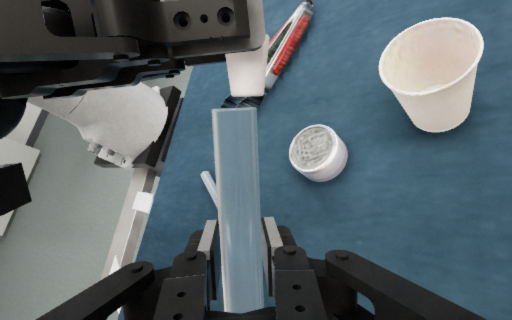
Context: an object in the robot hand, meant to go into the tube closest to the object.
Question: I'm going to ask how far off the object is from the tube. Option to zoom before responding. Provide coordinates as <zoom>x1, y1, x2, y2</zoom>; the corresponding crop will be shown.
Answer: <zoom>190, 30, 300, 140</zoom>
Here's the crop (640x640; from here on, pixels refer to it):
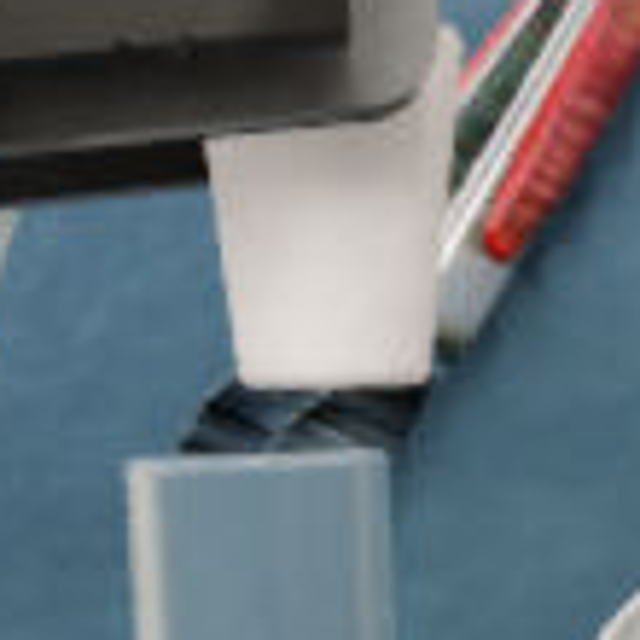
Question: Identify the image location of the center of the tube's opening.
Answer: (256, 454)
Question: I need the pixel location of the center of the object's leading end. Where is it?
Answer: (335, 385)
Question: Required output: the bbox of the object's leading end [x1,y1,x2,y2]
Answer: [239, 383, 431, 387]
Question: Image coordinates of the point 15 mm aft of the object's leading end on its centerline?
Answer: (330, 189)
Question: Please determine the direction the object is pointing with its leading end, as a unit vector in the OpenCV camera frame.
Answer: [0.02, 0.98, 0.20]
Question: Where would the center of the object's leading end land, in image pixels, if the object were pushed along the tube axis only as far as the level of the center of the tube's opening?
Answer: (337, 451)
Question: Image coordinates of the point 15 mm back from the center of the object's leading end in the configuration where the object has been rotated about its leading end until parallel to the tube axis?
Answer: (327, 190)
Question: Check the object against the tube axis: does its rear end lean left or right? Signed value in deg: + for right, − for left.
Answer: 1
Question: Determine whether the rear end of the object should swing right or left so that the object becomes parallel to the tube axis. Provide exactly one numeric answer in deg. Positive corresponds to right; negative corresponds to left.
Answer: -1
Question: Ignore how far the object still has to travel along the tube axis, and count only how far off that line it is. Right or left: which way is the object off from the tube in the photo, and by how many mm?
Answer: Right, 7 mm
